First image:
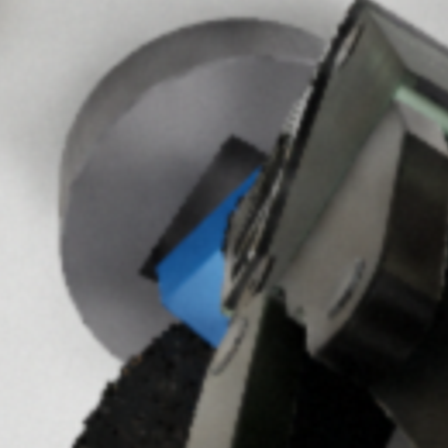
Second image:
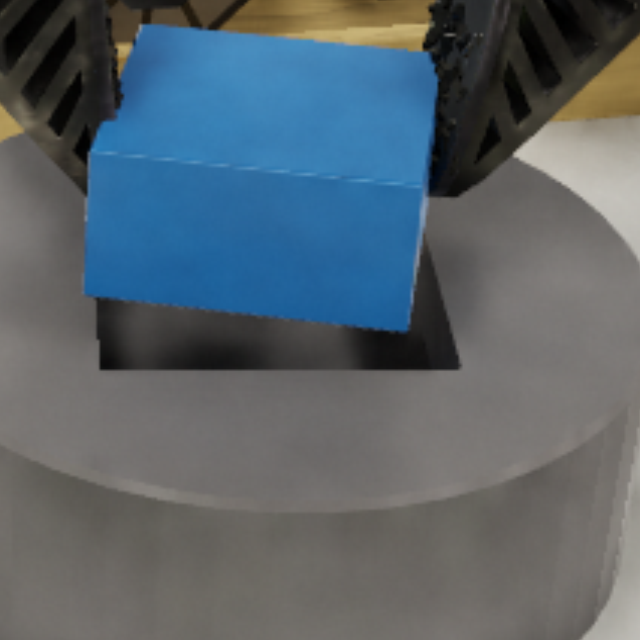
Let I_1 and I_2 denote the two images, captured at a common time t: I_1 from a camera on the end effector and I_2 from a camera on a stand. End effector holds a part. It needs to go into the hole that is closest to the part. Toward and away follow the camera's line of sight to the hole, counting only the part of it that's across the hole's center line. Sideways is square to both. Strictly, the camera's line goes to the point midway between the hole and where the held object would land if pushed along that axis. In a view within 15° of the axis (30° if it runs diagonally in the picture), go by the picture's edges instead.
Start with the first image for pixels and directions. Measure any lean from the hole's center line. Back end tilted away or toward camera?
toward
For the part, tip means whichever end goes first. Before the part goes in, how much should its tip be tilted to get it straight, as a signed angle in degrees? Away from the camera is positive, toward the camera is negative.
-3.1°
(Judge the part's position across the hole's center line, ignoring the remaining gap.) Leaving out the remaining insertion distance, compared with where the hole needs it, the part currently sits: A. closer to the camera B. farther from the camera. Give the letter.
B
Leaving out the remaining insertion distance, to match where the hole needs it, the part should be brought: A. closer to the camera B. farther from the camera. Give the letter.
A
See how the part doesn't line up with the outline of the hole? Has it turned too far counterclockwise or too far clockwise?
clockwise
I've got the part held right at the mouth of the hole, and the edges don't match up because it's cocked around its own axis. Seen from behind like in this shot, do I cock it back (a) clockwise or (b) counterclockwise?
b
